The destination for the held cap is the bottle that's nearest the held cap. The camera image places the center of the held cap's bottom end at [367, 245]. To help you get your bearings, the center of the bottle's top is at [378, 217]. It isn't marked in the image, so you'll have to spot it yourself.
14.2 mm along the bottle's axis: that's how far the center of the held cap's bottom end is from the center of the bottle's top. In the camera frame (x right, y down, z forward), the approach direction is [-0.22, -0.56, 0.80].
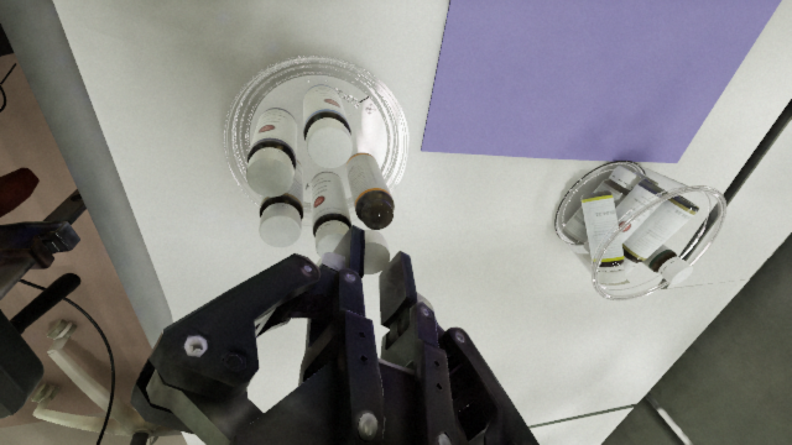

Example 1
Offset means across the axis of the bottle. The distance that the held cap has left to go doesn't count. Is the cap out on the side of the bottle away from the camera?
Yes
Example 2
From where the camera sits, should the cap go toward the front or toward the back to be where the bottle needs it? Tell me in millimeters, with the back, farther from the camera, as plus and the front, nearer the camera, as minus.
-6.3 mm
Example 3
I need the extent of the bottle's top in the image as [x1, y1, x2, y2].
[362, 204, 393, 229]
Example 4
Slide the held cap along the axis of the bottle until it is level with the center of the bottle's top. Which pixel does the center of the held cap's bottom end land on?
[363, 230]
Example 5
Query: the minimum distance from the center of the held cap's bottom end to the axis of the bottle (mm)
12.0
